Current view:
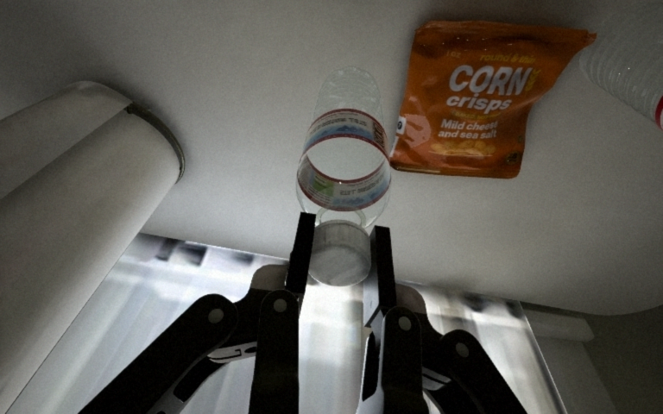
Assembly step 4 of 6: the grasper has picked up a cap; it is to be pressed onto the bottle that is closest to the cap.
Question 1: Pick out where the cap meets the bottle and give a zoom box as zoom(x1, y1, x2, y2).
zoom(270, 80, 490, 300)
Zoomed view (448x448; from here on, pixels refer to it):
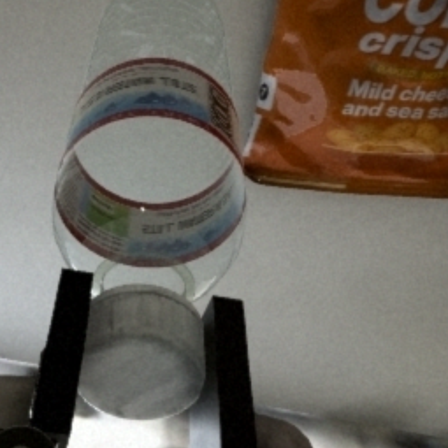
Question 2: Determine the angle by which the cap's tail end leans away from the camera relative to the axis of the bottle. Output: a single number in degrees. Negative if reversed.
-5.9
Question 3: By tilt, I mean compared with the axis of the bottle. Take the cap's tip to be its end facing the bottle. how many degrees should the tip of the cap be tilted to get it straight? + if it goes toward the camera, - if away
+5.9°
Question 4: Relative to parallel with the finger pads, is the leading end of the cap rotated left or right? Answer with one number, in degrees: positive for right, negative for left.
0.6
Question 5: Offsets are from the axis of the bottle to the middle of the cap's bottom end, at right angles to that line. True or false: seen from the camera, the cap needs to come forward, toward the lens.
False
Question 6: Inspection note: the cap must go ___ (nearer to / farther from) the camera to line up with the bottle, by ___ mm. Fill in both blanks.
Farther from, 19.4 mm
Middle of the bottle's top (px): [143, 290]
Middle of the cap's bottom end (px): [140, 331]
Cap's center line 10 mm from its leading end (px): [139, 365]
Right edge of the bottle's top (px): [195, 294]
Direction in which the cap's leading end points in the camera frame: [0.05, -0.62, 0.79]
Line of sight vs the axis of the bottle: 47.2 degrees
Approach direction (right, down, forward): [0.07, -0.69, 0.72]
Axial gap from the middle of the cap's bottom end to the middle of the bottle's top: 30.6 mm
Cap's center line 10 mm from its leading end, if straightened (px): [137, 368]
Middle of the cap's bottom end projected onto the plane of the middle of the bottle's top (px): [146, 240]
